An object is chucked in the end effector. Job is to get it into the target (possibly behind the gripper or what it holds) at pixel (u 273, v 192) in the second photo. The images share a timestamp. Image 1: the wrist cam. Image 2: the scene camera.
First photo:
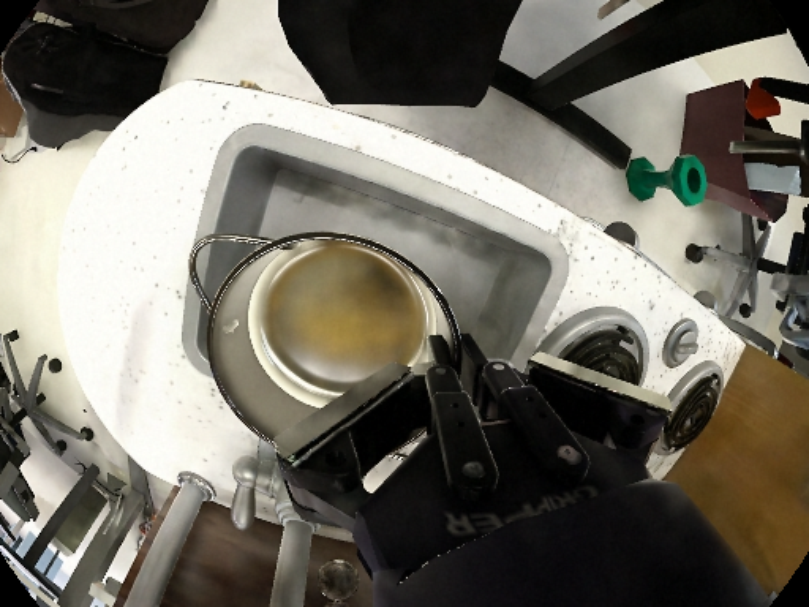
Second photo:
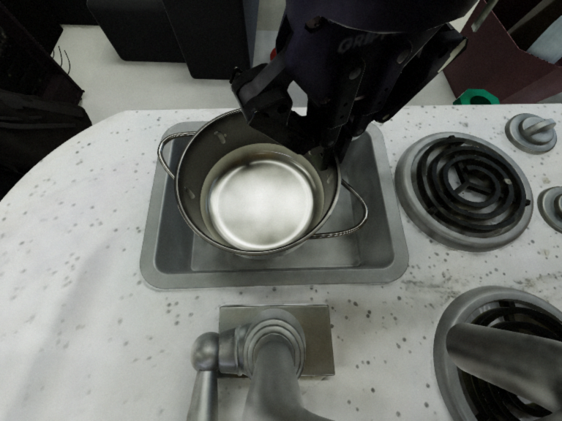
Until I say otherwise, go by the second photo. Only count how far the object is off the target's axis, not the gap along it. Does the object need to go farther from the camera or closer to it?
Farther from the camera, by 10.4 mm.
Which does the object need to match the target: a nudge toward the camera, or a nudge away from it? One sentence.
It needs a nudge away from the camera.
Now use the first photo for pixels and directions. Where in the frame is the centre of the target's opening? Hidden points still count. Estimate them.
(363, 311)
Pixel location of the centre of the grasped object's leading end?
(342, 323)
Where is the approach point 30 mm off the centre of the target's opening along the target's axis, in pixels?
(360, 329)
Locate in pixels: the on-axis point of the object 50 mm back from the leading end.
(331, 359)
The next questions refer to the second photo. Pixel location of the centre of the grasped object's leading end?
(263, 201)
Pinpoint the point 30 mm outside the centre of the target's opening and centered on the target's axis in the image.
(273, 179)
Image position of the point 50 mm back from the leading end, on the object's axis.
(259, 178)
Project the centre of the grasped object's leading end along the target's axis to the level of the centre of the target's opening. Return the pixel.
(263, 203)
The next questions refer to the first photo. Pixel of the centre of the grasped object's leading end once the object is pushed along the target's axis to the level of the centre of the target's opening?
(343, 321)
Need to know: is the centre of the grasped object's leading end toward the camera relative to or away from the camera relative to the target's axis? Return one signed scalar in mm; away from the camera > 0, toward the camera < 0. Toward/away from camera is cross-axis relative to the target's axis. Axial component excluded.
10.1
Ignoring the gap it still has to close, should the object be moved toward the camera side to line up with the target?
Yes
